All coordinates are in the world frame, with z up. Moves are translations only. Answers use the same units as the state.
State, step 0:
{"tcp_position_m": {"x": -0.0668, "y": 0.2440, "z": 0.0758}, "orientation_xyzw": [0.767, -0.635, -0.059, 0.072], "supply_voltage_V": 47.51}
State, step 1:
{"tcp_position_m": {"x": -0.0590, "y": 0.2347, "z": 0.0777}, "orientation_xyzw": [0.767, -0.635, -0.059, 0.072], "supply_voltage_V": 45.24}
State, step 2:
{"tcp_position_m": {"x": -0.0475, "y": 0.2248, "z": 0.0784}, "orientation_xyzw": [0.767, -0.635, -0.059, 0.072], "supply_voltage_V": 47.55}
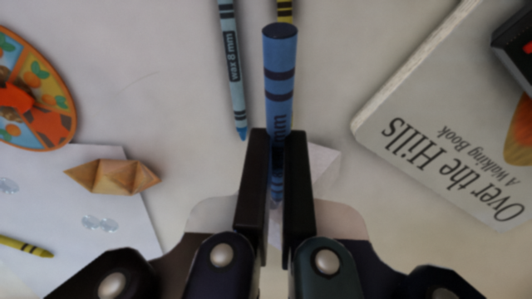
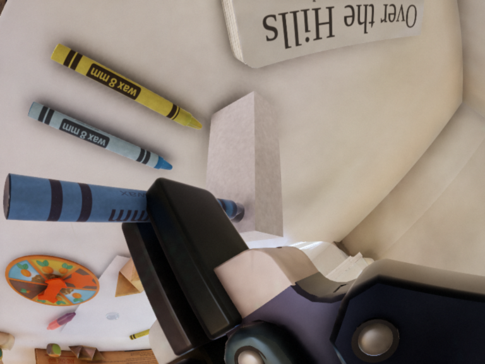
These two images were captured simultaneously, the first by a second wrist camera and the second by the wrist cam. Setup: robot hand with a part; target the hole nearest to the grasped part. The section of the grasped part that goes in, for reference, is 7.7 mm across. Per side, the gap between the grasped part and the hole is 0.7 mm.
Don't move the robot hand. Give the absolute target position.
{"x": -0.0475, "y": 0.2248, "z": 0.0784}
